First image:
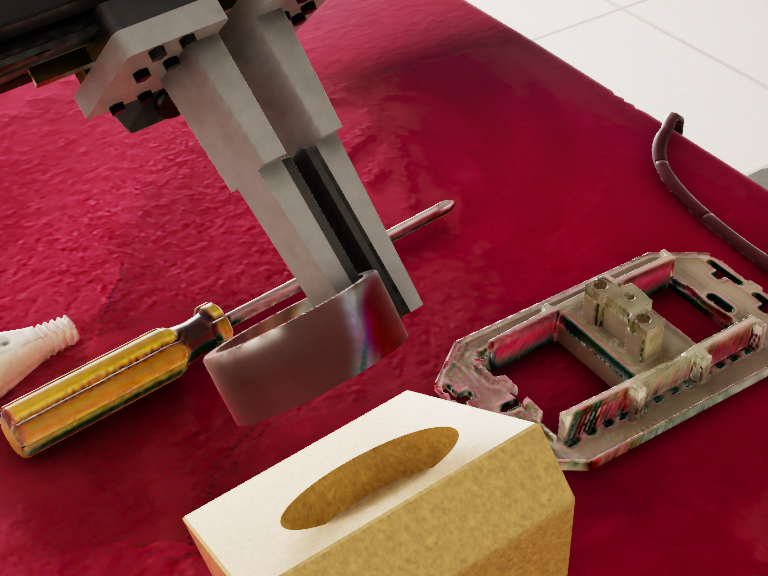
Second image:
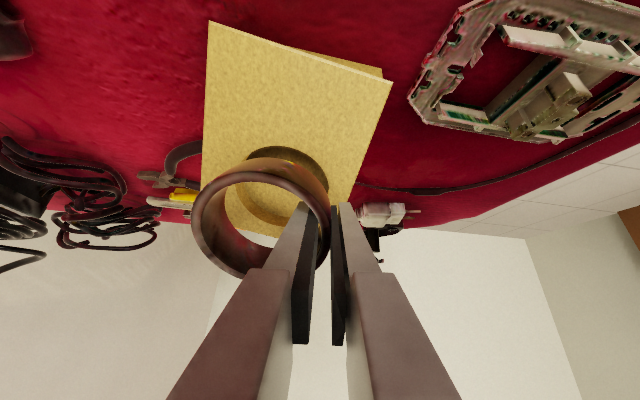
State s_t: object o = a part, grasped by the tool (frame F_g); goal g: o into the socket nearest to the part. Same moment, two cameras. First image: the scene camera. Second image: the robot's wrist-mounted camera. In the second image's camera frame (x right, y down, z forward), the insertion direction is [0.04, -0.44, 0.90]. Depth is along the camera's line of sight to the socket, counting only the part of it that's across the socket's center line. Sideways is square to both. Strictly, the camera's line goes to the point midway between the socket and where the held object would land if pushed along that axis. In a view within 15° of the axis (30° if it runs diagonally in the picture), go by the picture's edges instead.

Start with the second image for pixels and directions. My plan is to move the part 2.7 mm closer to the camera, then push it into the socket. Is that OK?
Not yet. That move goes the wrong way. Tilt the part's back end 2.7° farther from the camera, pivoting on its leading end. Move the part 2.7 mm farther from the camera. Then guide it straight in.
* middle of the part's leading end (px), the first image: [322, 378]
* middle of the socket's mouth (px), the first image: [369, 476]
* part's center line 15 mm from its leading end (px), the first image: [293, 321]
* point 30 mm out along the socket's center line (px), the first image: [312, 362]
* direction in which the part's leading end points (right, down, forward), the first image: [0.45, 0.89, 0.09]
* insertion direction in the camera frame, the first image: [0.43, 0.89, 0.14]
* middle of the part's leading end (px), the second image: [273, 210]
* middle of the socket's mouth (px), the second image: [282, 189]
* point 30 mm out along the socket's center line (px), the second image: [266, 222]
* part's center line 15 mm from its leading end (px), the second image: [262, 230]
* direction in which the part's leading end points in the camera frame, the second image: [0.03, -0.40, 0.92]
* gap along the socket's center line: 25.0 mm
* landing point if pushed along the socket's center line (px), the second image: [285, 185]
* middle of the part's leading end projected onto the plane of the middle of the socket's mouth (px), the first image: [369, 472]
